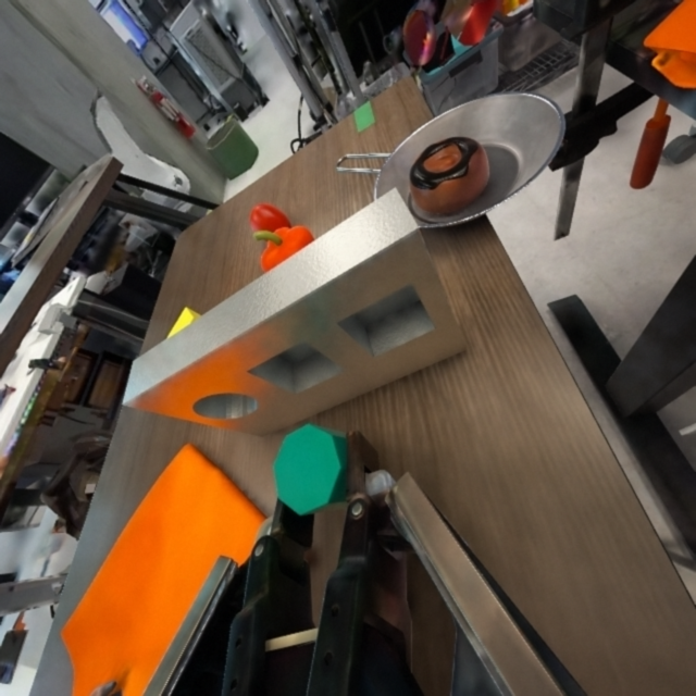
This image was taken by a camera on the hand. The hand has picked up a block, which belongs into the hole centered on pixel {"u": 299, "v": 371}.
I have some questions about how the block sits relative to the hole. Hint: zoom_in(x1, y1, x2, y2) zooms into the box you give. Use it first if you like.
zoom_in(160, 290, 470, 600)
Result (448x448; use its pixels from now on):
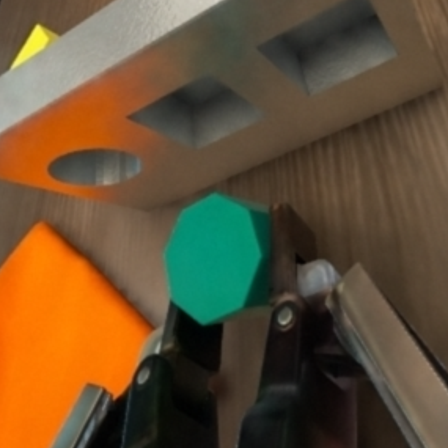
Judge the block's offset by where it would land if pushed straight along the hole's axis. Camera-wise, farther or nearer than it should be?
Farther
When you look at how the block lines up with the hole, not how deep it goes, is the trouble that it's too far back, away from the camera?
Yes
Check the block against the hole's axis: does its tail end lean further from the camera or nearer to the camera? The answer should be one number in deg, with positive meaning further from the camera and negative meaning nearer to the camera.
-1.0
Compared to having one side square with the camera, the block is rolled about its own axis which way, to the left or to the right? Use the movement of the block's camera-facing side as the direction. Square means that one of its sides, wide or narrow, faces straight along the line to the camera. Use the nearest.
left
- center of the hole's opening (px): [201, 116]
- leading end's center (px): [231, 208]
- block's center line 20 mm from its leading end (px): [244, 261]
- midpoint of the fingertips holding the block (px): [246, 239]
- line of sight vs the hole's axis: 59.3°
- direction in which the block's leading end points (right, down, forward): [-0.29, -0.78, 0.55]
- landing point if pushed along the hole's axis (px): [220, 137]
